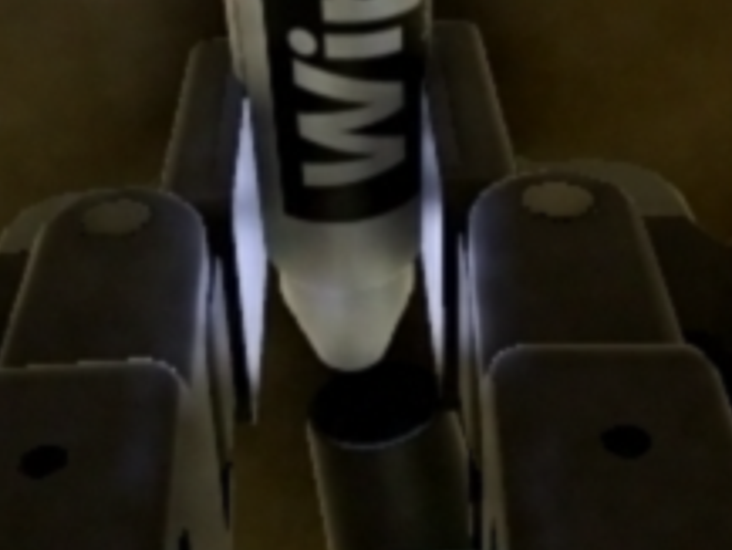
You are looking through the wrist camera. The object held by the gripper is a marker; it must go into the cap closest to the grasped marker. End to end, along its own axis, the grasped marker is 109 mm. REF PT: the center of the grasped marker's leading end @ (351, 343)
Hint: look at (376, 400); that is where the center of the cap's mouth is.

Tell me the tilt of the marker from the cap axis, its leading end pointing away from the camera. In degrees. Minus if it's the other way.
11

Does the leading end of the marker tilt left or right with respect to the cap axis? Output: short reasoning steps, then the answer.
Leading end at (351, 343)
30 mm back along its center line: (337, 134)
If it were straight, that would be at (294, 112)
The difference has a component of 36.0 px right
At about 9.93 px/mm, that's 36.0 / 9.93 = 3.6 mm
Its rear end leans asin(3.6 / 30) = 7° that way, so its leading end points left
So: left

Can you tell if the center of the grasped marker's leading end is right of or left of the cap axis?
left

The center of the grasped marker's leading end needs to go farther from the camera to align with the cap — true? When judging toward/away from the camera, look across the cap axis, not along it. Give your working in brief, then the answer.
Leading end at (351, 343), cap at (376, 400)
Gap along the axis ≈ 5.0 mm
Pushed straight in, it lands at (359, 378)
Its miss has a component of 25.6 px farther from the camera
Scale that way ≈ 5.43 px/mm
Offset = 25.6 / 5.43 = 4.7 mm
So: no
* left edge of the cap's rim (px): (312, 415)
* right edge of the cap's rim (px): (439, 385)
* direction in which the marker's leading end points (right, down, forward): [0.06, 0.75, 0.65]
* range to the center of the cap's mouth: 14.5 cm
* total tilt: 13°
